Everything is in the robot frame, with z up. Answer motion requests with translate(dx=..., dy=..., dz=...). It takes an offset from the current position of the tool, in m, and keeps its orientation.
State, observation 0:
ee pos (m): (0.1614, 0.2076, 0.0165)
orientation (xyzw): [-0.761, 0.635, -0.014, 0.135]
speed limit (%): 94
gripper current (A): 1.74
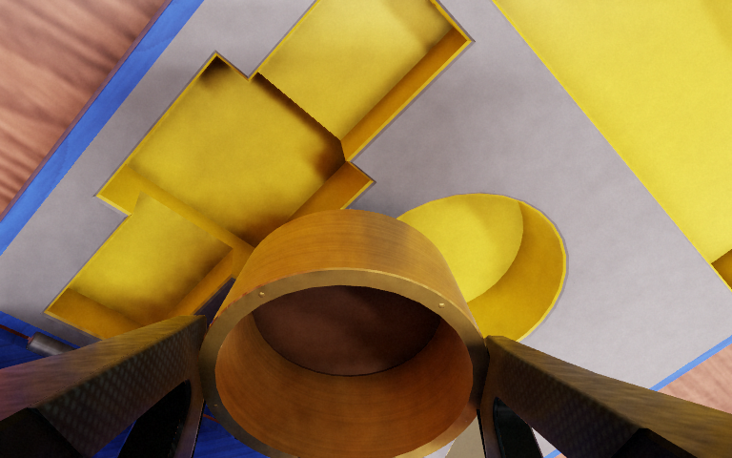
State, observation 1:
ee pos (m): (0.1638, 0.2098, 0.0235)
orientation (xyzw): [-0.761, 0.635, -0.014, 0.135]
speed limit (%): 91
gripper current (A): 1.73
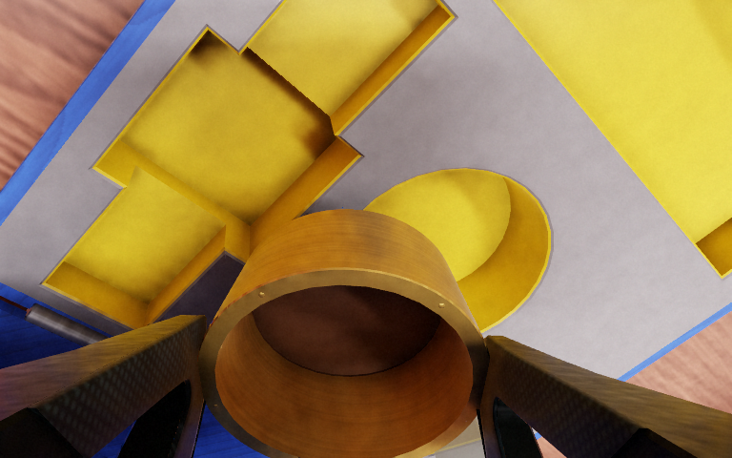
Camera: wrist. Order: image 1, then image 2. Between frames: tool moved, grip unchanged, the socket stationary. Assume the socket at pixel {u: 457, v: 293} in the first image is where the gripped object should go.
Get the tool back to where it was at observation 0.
translate(dx=-0.0024, dy=-0.0022, dz=-0.0070)
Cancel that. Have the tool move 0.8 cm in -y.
translate(dx=0.0000, dy=-0.0080, dz=0.0000)
